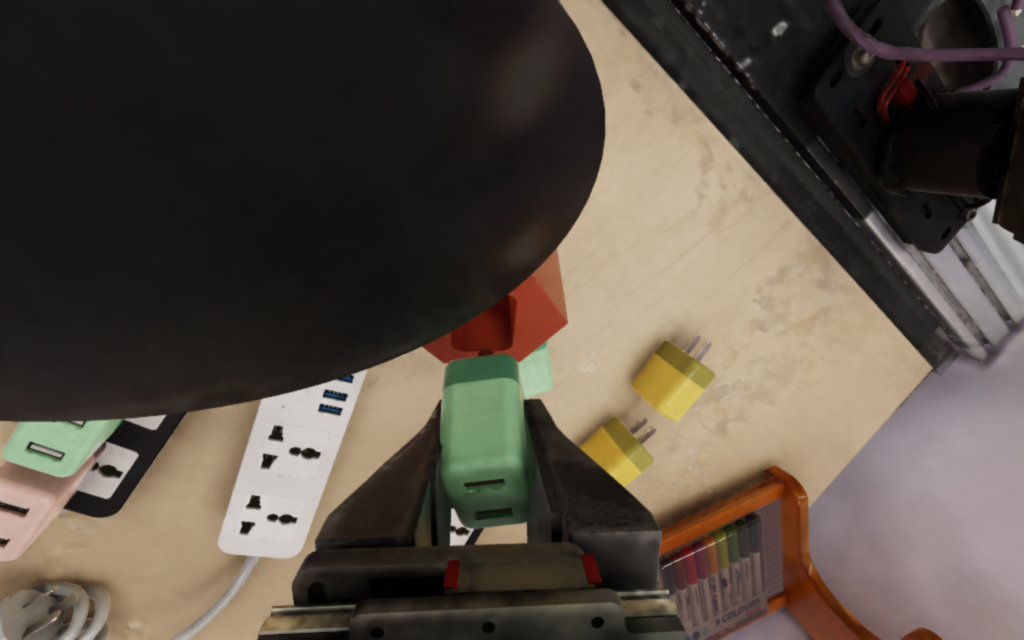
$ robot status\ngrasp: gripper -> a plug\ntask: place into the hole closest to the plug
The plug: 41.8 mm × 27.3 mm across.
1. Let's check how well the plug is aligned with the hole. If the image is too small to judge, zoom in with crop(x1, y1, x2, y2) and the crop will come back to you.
crop(310, 200, 650, 540)
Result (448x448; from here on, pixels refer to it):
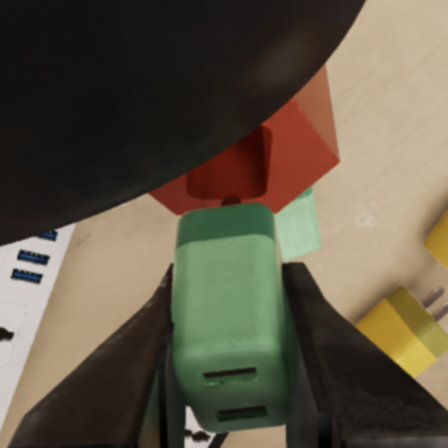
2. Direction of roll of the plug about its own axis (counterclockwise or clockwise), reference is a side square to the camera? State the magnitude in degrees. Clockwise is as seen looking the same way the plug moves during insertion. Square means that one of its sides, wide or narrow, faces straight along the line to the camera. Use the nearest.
10° counterclockwise
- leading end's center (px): (234, 211)
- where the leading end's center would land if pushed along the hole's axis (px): (233, 171)
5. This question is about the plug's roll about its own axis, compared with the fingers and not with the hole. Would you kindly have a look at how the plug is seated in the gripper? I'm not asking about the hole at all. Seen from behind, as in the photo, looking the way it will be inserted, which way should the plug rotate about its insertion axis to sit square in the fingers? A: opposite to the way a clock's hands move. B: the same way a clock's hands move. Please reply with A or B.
B
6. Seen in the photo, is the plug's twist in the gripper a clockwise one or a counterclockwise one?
It's a counterclockwise twist.
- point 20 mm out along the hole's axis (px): (227, 218)
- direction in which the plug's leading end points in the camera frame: [-0.04, -0.65, 0.76]
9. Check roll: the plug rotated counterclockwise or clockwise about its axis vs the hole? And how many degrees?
11° counterclockwise
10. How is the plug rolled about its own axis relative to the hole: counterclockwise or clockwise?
counterclockwise
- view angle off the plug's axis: 46°
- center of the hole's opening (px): (226, 165)
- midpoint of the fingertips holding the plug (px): (238, 308)
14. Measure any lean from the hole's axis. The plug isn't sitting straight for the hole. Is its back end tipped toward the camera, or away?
Toward
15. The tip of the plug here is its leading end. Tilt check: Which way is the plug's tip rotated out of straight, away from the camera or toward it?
The tip is rotated 14° away from the camera.
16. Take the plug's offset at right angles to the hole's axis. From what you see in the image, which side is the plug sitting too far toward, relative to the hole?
The right
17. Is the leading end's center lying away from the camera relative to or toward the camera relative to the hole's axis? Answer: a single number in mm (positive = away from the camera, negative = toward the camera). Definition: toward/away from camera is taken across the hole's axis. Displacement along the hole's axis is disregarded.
3.7
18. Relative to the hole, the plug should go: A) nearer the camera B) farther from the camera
A
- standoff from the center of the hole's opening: 15.5 mm
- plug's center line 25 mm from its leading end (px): (235, 274)
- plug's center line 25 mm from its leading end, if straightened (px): (236, 285)
